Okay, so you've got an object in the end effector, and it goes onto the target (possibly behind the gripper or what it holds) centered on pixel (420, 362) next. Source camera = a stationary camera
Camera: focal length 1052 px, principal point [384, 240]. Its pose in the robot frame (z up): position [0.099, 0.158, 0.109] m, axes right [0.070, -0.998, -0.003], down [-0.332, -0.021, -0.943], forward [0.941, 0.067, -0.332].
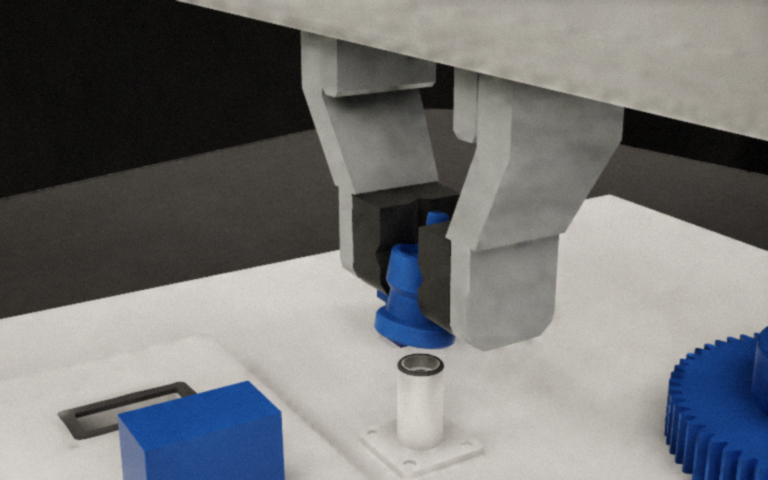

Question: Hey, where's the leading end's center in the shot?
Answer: [413, 335]

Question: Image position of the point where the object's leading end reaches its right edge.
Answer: [454, 343]

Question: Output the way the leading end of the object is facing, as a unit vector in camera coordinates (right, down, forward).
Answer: [-0.19, 0.96, 0.21]

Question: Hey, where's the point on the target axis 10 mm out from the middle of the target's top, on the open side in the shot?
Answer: [421, 311]

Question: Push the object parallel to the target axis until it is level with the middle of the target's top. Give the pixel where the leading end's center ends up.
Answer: [413, 365]

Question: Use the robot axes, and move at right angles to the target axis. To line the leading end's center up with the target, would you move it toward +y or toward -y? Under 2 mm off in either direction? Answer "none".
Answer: none

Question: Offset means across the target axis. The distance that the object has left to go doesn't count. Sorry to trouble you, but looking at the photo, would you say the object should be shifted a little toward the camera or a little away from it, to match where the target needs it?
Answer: away

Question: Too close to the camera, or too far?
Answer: Too close.

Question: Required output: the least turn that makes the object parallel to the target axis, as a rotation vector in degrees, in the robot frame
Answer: [-10, -8, 0]

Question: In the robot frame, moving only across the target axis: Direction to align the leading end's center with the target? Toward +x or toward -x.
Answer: +x

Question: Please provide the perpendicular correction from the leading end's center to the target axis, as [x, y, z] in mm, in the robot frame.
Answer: [1.1, -1.2, 0.0]

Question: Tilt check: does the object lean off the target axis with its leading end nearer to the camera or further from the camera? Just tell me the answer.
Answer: nearer

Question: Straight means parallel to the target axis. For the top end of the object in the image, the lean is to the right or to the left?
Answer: right

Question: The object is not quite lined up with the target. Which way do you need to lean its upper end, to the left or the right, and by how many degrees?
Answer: To the left, 10.7°

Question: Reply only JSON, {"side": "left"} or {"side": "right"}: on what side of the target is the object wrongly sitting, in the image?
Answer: {"side": "left"}

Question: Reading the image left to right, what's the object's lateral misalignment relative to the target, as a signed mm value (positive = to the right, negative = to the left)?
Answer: -1.3 mm
